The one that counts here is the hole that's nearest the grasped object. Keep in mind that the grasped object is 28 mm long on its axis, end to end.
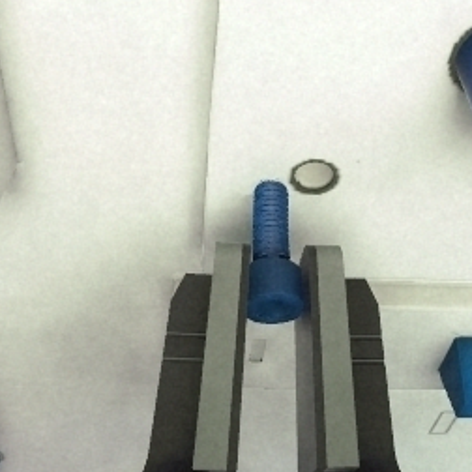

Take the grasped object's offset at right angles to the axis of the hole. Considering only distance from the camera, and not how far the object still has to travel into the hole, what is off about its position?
It is too far from the camera
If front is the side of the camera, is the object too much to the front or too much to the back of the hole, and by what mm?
Too much to the back, 3.0 mm.
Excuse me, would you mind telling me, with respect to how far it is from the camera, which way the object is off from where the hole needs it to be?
Too far from the camera
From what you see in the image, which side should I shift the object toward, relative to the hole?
The right
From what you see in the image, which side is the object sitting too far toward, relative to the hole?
The left
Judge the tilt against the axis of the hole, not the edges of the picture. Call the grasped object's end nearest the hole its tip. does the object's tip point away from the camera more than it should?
no
